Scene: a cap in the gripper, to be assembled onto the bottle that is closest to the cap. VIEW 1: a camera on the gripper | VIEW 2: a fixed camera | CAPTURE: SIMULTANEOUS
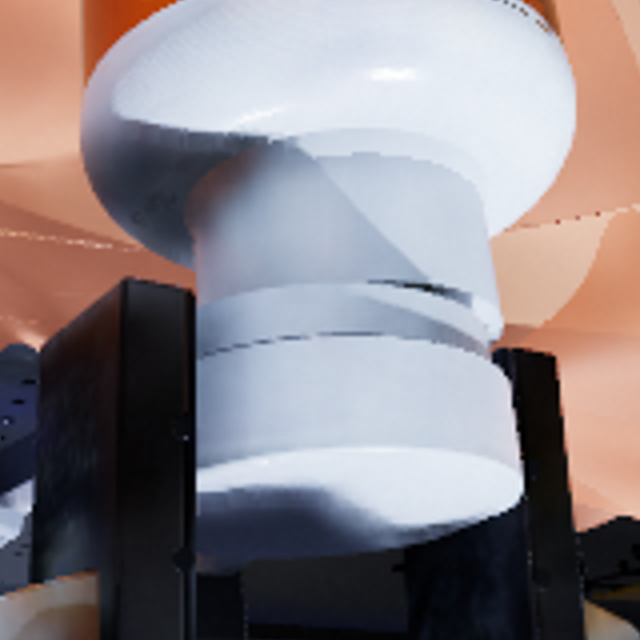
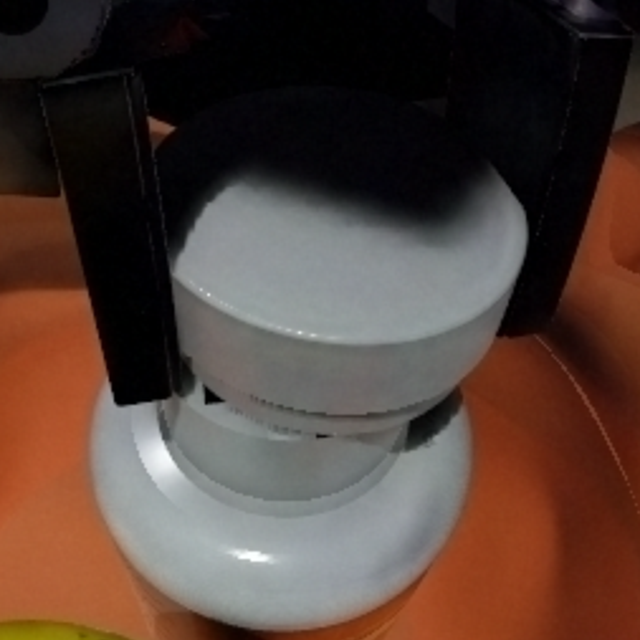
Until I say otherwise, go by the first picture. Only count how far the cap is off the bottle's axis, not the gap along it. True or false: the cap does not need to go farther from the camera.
False
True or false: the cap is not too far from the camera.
True
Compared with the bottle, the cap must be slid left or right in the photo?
Right
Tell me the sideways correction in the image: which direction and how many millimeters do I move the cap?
Right, 4.2 mm
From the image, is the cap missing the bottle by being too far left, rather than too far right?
Yes
